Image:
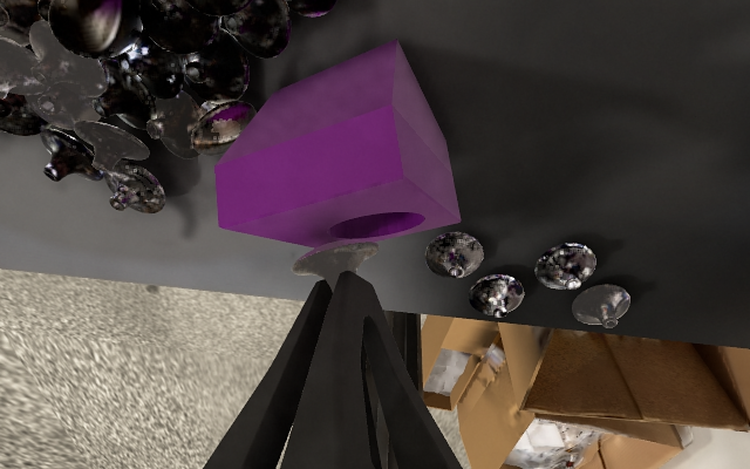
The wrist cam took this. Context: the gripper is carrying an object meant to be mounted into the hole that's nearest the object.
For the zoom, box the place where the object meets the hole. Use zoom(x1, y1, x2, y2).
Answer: zoom(110, 110, 400, 400)
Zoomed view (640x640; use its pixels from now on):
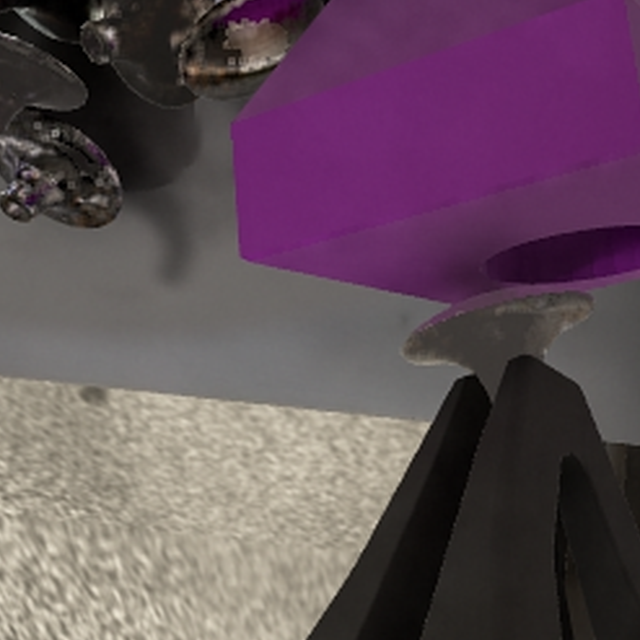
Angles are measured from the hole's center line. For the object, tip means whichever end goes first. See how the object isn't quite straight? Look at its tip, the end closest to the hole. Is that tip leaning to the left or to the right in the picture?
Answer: Left
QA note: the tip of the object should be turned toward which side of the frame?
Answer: Right
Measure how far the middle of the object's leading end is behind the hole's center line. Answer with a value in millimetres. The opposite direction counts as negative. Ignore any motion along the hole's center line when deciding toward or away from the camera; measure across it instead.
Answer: -1
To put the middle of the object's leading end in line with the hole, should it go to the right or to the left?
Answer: Right
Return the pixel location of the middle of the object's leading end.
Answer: (492, 296)
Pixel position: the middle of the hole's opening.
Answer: (588, 257)
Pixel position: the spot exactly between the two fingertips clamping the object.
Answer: (518, 378)
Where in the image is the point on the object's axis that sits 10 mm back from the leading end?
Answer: (508, 358)
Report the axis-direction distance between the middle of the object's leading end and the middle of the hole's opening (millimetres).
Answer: 4
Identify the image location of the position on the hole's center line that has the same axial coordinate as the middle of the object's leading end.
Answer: (592, 284)
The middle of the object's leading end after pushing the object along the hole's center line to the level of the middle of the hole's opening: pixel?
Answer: (488, 268)
